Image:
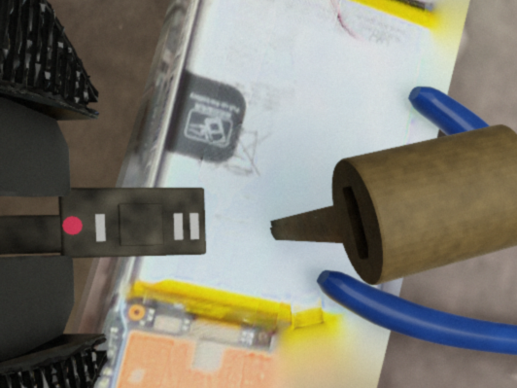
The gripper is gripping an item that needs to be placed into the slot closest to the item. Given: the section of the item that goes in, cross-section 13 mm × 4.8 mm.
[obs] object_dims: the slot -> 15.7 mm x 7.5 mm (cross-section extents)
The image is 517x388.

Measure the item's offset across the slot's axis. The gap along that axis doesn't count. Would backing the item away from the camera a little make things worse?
No

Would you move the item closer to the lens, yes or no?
No

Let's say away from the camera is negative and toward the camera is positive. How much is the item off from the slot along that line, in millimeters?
+2.8 mm

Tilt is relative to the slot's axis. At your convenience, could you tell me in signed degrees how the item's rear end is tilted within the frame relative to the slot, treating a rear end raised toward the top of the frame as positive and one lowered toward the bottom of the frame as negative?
+12.5°

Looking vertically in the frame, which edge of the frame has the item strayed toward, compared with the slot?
The top edge

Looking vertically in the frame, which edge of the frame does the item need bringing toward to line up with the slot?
The bottom edge

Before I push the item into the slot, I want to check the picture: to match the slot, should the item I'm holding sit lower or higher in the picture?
lower
